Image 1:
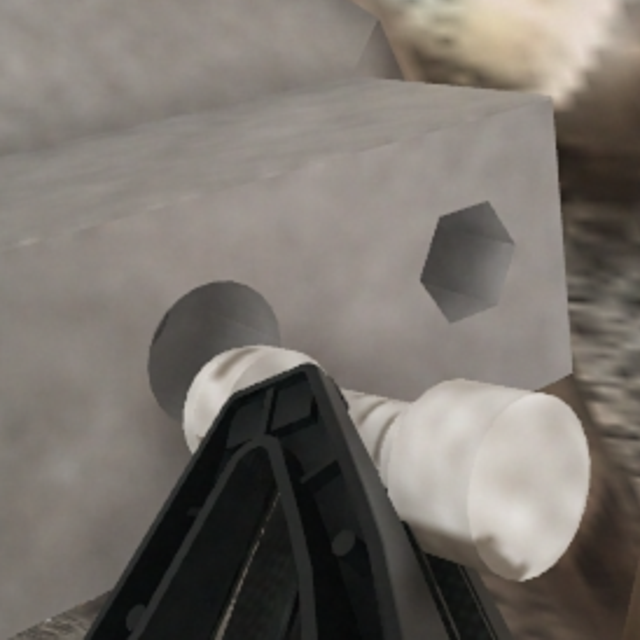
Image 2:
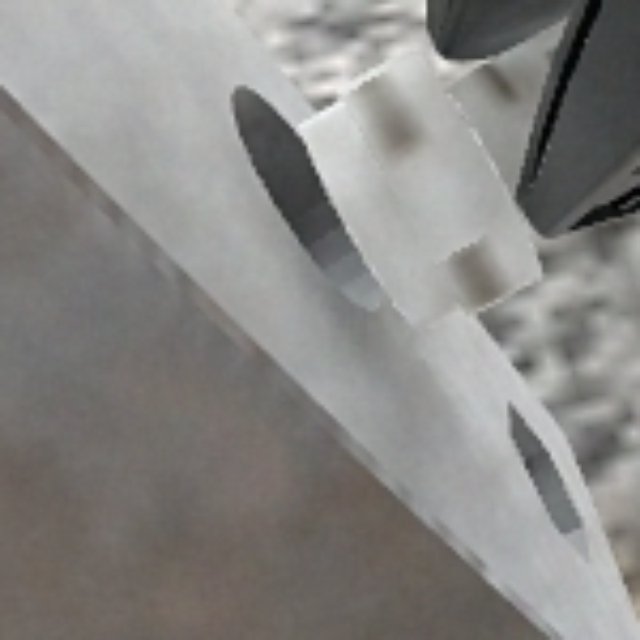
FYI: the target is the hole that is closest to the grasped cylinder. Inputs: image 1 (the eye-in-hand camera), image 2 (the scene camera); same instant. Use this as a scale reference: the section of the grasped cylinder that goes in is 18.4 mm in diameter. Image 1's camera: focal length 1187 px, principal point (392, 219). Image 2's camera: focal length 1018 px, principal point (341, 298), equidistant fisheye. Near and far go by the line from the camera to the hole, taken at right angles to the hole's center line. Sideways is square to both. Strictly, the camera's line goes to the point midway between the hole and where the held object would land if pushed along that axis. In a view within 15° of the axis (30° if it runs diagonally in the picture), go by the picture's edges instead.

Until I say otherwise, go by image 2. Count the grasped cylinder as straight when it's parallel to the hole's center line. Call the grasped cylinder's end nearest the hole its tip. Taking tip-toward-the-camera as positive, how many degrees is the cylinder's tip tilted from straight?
8 degrees
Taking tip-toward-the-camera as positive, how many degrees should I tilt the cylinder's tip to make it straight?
-8 degrees
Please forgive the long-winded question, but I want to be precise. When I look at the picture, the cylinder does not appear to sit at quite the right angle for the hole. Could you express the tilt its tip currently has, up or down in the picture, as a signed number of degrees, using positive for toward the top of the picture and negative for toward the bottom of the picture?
+2°
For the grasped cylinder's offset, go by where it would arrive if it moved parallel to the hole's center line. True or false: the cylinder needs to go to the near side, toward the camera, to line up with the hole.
False
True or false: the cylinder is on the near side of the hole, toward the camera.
True
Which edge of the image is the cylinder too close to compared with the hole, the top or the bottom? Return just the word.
bottom
